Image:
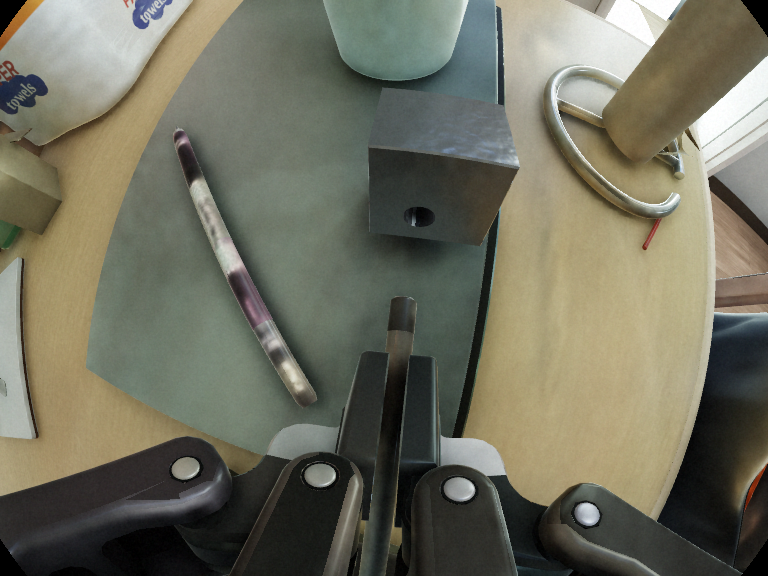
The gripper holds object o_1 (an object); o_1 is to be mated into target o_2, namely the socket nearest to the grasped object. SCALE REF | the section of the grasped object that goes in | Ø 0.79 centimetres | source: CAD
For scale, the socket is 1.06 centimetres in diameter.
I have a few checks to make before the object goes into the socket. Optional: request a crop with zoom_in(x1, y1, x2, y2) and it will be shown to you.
zoom_in(270, 130, 560, 420)
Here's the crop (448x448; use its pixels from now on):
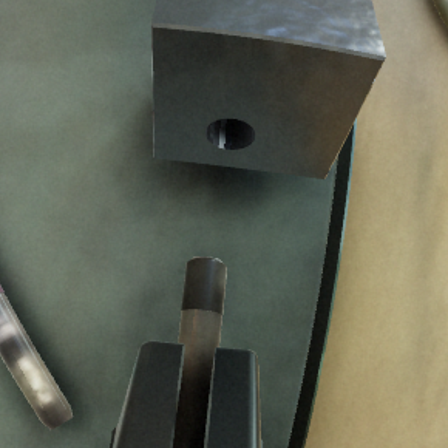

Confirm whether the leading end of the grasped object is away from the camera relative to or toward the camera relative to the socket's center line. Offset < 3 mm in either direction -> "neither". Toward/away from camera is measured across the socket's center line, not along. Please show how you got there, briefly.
Leading end at x=206, y=260, socket at x=230, y=134
Gap along the axis ≈ 27.5 mm
Pushed straight in, it lands at x=217, y=145
Its miss has a component of 12.0 px away from the camera
Scale that way ≈ 2.84 px/mm
Offset = 12.0 / 2.84 = 4.2 mm
=> away

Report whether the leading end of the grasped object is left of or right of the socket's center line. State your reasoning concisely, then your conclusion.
Leading end at x=206, y=260, socket at x=230, y=134
Gap along the axis ≈ 27.5 mm
Pushed straight in, it lands at x=217, y=145
Its miss has a component of 12.1 px left
Scale that way ≈ 4.66 px/mm
Offset = 12.1 / 4.66 = 2.6 mm
=> left

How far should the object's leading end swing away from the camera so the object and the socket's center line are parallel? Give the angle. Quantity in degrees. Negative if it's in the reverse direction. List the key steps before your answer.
If it were straight, the object would be seen about 66° from end-on
It's seen about 73° from end-on
Its back end leans 73 - 66 = 7° away from the camera, so its leading end points toward the camera
=> 7

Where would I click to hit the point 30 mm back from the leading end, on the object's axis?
x=190, y=419

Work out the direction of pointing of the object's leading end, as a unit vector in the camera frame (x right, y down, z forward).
[0.11, -0.94, 0.32]

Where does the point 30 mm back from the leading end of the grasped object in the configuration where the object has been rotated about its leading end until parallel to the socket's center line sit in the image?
x=190, y=419
